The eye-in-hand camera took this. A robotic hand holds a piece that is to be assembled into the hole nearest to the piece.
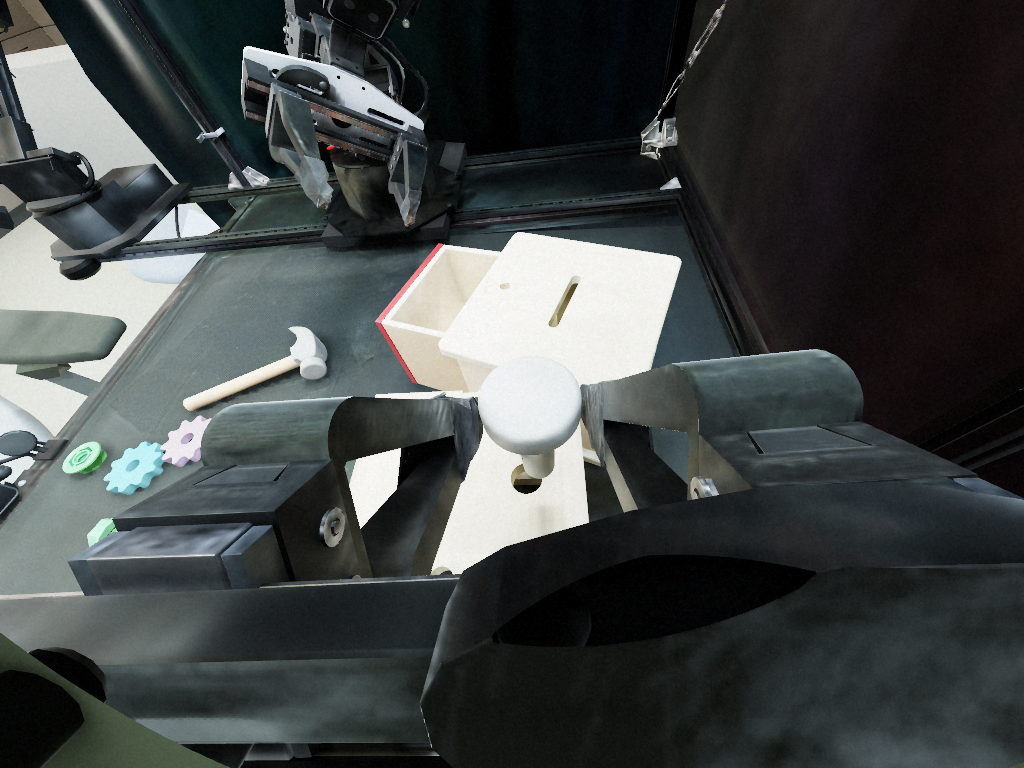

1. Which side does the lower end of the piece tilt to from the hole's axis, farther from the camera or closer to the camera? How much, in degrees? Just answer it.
Closer, 1.0°
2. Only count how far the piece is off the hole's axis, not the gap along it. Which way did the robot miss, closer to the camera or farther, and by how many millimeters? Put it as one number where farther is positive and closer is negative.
-6 mm
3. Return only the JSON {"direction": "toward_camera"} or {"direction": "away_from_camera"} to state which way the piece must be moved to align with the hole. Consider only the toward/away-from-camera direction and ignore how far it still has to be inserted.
{"direction": "away_from_camera"}
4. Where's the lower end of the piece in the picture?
(539, 464)
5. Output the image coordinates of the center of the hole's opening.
(526, 478)
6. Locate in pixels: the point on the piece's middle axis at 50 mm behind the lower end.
(529, 403)
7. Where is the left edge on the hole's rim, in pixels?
(510, 481)
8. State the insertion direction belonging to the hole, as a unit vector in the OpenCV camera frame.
[0.12, 0.57, 0.82]
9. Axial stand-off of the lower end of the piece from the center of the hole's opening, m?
0.028 m
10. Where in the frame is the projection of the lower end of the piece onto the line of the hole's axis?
(521, 455)
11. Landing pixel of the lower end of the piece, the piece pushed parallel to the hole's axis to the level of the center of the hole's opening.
(542, 485)
